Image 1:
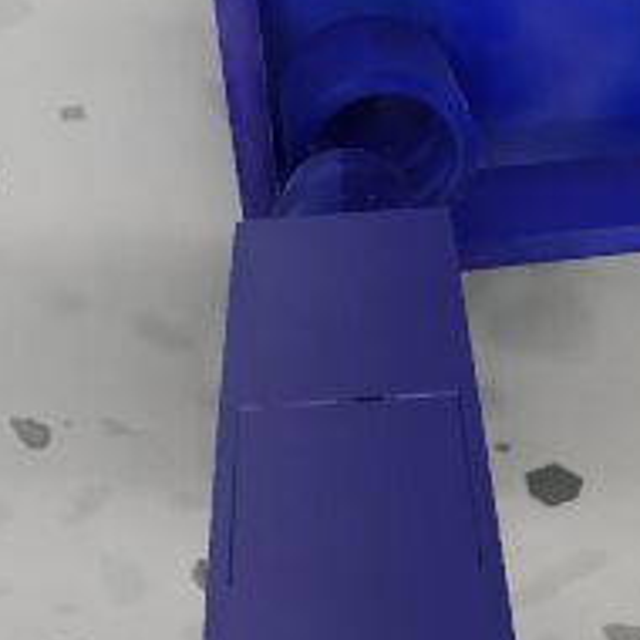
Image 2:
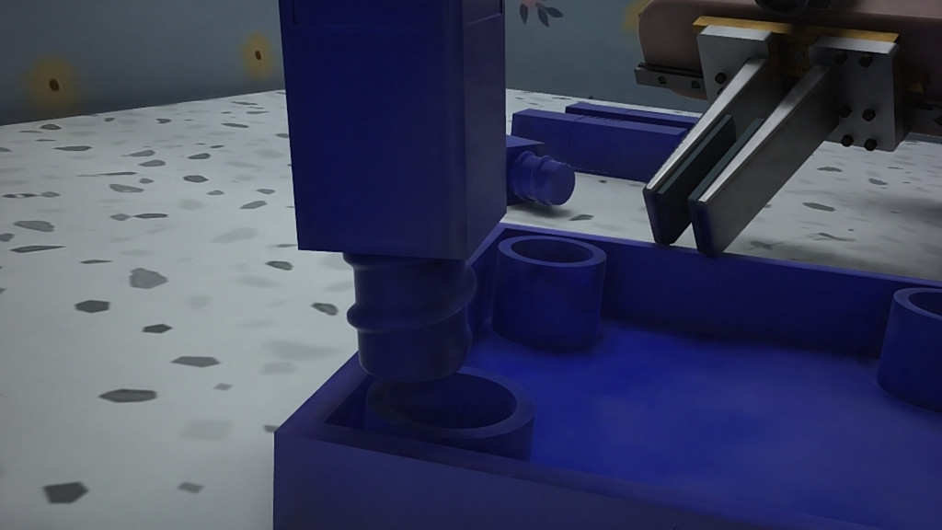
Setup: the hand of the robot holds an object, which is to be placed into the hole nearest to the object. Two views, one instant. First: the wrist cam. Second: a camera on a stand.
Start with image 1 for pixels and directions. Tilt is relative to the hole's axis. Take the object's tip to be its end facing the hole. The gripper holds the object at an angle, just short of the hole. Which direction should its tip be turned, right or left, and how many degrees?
Left, 5.1 degrees

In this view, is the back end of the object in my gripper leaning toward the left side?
Yes

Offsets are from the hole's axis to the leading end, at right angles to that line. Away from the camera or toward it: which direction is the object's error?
Away from the camera.

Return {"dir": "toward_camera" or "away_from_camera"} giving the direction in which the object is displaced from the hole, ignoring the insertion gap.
{"dir": "away_from_camera"}

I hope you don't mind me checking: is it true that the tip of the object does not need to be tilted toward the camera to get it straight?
Yes

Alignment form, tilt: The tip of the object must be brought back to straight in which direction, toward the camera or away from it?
The tip must be brought back 1.8° away from the camera.

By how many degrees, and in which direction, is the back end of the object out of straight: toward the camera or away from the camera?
1.8°, away from the camera

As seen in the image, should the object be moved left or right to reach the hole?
Right

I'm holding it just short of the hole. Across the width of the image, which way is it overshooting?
To the left.
